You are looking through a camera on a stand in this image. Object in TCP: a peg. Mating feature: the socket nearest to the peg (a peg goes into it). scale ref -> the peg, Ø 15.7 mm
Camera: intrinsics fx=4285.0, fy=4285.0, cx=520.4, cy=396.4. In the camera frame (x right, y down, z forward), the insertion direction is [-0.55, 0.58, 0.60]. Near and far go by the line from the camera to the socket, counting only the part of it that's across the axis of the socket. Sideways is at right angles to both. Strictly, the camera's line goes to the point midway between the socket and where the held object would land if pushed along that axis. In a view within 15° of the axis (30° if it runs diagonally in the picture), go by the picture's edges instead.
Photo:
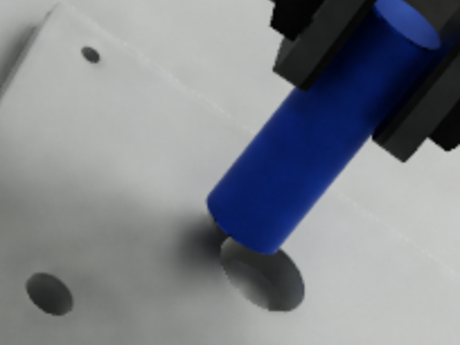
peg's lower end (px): (240, 225)
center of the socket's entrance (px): (263, 272)
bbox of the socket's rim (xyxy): [221, 233, 304, 310]
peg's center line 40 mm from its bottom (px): (375, 58)
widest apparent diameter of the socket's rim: 97 px
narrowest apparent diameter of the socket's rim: 59 px
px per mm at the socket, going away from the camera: 3.5
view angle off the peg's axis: 68°
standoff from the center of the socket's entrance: 6 mm
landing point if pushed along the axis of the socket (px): (224, 243)
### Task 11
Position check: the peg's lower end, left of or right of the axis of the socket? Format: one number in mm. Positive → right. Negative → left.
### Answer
-8
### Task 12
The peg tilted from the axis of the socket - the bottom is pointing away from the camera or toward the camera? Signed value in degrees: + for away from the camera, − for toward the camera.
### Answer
-15
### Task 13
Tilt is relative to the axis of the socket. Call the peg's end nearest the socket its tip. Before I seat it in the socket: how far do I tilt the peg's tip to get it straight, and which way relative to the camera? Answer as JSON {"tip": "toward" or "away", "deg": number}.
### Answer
{"tip": "away", "deg": 15}
